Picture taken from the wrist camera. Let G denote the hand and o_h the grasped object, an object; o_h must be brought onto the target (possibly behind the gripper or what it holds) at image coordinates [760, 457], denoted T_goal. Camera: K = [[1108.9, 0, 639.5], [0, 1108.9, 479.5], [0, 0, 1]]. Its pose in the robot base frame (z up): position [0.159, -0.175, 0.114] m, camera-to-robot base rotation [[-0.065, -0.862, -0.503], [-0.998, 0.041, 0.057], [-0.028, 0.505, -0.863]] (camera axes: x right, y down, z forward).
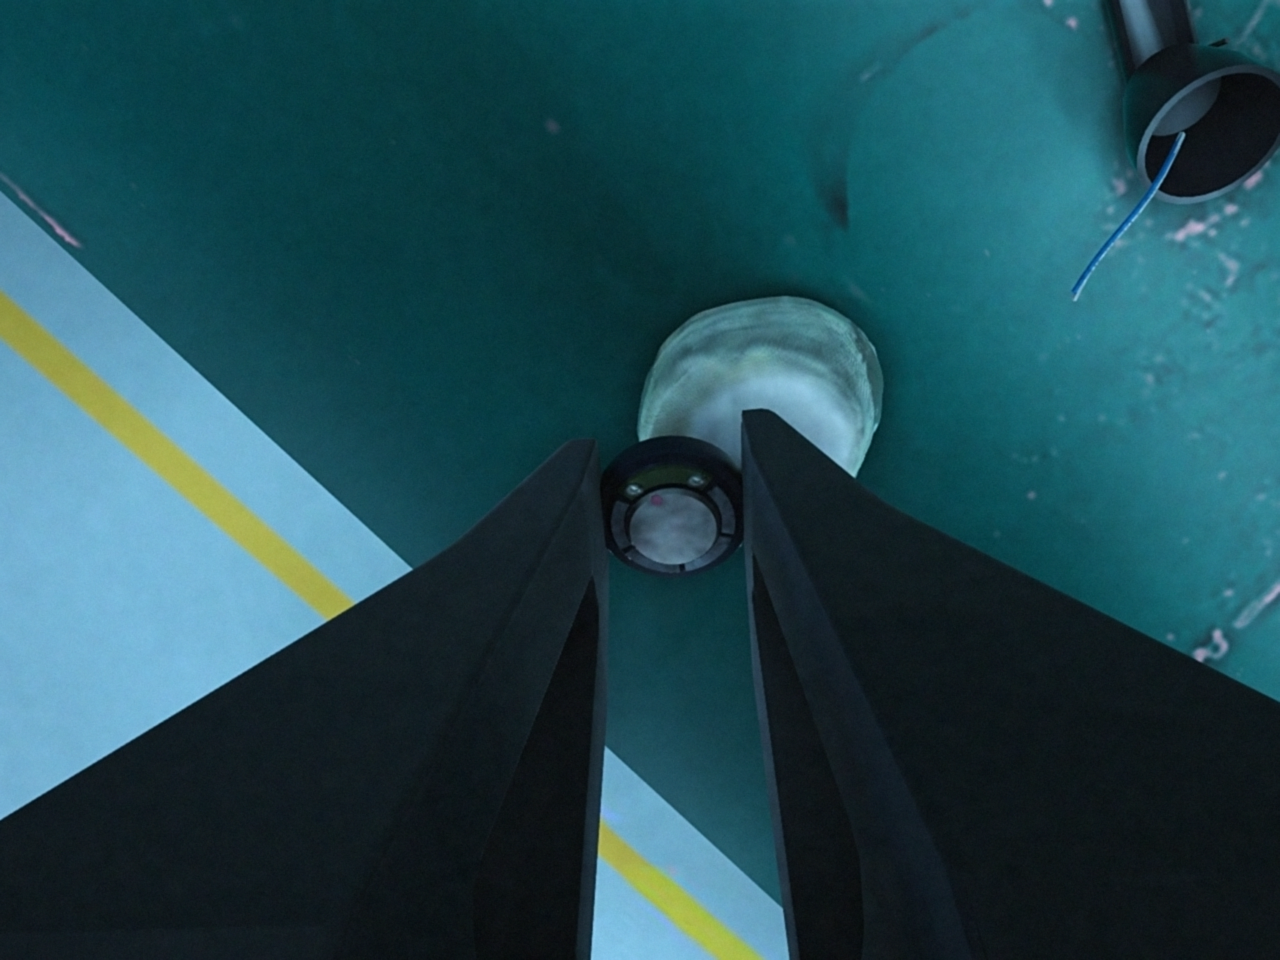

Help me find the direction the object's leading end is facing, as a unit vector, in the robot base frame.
[0.06, 0.01, -1.00]

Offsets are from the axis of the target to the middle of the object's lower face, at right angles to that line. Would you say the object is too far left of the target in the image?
Yes

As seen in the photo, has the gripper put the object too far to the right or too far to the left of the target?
It has put it too far to the left.

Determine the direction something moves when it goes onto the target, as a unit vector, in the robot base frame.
[0.00, 0.00, -1.00]

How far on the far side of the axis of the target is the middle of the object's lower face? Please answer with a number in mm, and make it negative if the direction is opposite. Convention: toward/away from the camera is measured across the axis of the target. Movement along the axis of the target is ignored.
3

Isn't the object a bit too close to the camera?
No

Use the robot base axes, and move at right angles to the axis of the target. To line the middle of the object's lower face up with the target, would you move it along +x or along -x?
+x

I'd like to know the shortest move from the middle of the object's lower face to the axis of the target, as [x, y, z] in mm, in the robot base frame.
[2.9, -9.2, 0.0]

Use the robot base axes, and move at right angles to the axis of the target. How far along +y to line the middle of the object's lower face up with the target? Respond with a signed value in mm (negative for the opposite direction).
-9

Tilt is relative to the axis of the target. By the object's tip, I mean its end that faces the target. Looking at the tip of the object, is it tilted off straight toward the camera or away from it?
Toward

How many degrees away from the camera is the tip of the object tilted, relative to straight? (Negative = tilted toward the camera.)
-3.2°

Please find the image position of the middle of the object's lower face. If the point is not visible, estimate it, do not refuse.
(672, 501)

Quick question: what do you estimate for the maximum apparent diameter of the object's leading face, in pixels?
157 px

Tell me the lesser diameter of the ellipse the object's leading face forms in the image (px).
128 px

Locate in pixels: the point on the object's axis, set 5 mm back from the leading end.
(673, 529)

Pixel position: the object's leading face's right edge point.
(751, 496)

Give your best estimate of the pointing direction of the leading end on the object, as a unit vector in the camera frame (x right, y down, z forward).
[0.02, -0.55, 0.83]

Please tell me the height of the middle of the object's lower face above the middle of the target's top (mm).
3 mm

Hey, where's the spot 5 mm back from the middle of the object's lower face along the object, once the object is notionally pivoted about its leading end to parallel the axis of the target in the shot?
(672, 527)

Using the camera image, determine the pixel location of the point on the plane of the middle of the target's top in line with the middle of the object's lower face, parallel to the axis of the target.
(672, 485)
